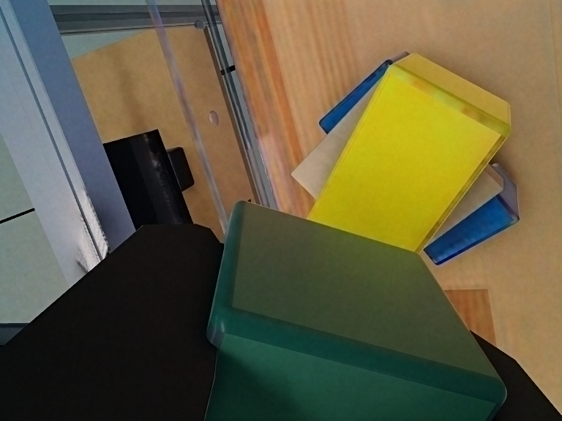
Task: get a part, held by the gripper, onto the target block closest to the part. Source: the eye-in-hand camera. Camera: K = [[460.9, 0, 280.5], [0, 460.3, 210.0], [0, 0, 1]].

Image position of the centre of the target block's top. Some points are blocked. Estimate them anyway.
(377, 209)
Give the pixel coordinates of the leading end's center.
(300, 302)
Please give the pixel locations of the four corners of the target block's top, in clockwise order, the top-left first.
(389, 62), (514, 130), (368, 323), (279, 266)
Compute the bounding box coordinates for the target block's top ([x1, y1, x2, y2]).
[279, 62, 514, 323]
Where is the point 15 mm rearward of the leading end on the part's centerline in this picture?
(306, 366)
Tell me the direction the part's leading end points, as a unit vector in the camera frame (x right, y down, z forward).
[-0.02, -0.37, 0.93]
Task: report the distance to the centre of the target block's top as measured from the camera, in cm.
11.1 cm
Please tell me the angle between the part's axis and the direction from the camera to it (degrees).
33°
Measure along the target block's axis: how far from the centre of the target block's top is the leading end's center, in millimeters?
42.6 mm
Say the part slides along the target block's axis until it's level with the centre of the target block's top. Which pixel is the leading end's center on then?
(365, 205)
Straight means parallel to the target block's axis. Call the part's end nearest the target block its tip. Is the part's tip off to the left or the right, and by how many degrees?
The left, 25°
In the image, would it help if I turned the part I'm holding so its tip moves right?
Yes
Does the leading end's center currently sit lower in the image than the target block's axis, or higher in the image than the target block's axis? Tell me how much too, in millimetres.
higher, 0.4 mm
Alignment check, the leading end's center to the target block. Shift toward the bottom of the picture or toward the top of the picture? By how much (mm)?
down, 0.4 mm
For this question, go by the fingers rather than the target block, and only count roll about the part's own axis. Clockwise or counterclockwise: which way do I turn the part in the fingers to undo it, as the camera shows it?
clockwise
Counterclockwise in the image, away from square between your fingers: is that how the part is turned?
Yes
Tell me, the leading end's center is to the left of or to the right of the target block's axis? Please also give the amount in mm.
left, 3.0 mm
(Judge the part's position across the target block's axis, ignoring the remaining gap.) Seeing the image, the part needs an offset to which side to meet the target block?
The right
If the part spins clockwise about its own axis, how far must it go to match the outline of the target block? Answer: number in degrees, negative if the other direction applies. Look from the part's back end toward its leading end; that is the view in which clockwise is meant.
6
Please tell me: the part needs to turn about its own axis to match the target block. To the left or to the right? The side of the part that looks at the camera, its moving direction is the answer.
right
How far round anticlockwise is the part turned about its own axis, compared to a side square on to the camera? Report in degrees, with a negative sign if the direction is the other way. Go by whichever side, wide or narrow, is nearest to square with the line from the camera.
-24
